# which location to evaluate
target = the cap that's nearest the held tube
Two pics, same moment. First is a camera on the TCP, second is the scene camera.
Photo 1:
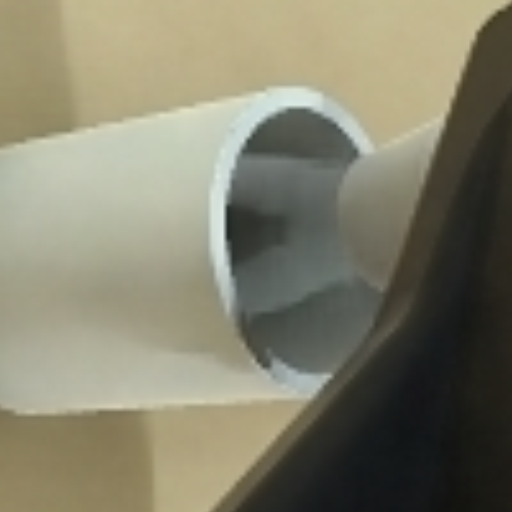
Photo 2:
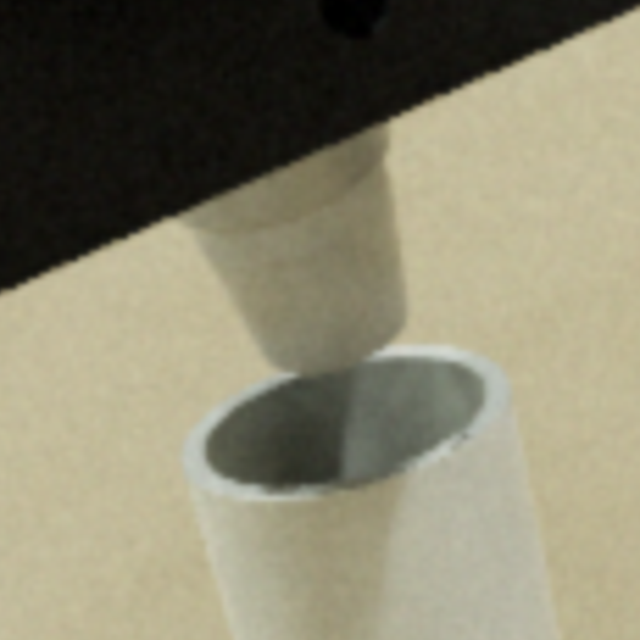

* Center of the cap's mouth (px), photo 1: [308, 240]
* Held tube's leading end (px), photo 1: [376, 223]
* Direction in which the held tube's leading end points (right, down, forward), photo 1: [-0.76, 0.21, 0.61]
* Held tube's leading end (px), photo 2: [340, 344]
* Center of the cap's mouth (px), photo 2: [345, 421]
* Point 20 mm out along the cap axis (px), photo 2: [249, 13]
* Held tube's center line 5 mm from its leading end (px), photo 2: [307, 248]
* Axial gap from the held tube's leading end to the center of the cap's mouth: 3.0 mm
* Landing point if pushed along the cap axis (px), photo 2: [354, 405]
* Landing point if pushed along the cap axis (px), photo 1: [326, 229]
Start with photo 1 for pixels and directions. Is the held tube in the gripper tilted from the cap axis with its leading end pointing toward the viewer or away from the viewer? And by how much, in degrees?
Away, 6°
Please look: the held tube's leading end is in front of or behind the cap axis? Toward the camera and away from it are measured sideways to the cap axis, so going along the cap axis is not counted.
Behind
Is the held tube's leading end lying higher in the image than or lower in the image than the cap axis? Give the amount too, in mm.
Higher, 0.4 mm
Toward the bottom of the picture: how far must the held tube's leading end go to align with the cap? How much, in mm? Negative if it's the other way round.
0.4
